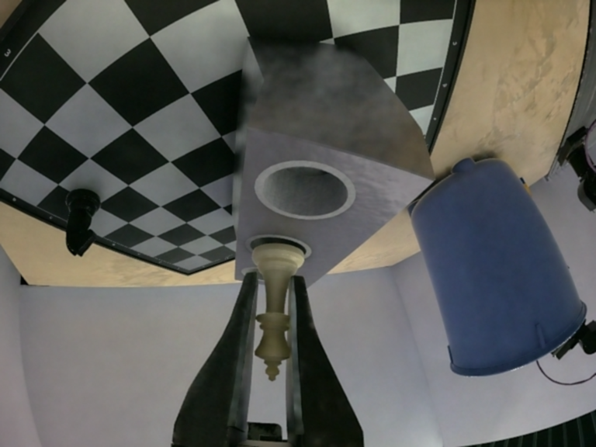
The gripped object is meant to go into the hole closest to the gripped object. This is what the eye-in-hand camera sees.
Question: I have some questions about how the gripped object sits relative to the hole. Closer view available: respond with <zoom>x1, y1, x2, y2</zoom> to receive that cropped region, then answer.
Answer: <zoom>140, 180, 380, 420</zoom>
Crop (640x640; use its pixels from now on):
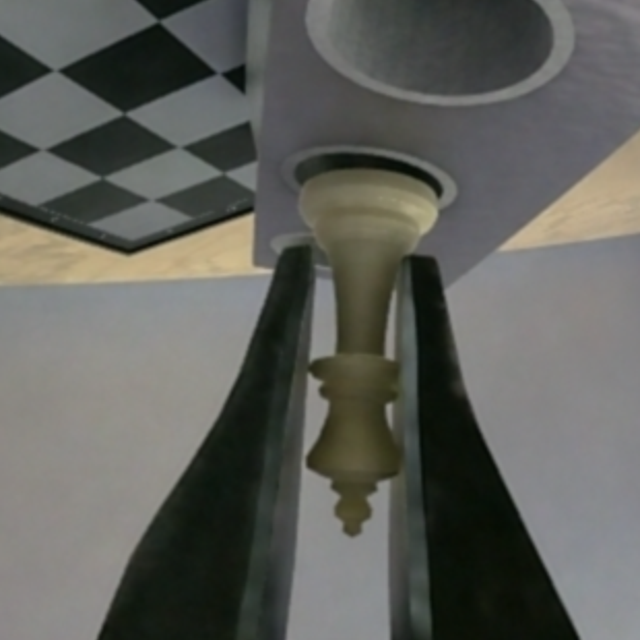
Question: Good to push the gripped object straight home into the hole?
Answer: Not yet. Swing the gripped object's tail end 4° left and 2° away from the camera, pivoting on its leading end. Then guide it straight in.
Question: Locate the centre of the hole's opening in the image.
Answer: (368,184)
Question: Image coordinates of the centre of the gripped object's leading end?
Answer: (368,197)
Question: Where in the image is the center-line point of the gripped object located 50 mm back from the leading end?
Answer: (354,469)
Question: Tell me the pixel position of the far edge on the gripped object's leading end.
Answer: (365,221)
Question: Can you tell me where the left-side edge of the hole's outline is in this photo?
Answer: (293,174)
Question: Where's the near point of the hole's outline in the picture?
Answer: (372,154)
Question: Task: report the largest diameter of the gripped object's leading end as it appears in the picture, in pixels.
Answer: 136 px
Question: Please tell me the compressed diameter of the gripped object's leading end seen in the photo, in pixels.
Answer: 53 px
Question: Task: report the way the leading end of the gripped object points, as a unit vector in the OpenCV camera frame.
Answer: [0.02, -0.87, 0.49]
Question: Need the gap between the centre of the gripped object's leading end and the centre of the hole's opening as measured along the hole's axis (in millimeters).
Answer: 2.6 mm
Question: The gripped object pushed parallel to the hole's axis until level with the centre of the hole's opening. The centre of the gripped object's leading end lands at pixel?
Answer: (370,184)
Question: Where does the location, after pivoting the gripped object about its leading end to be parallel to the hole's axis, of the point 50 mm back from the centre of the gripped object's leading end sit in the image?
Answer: (334,467)
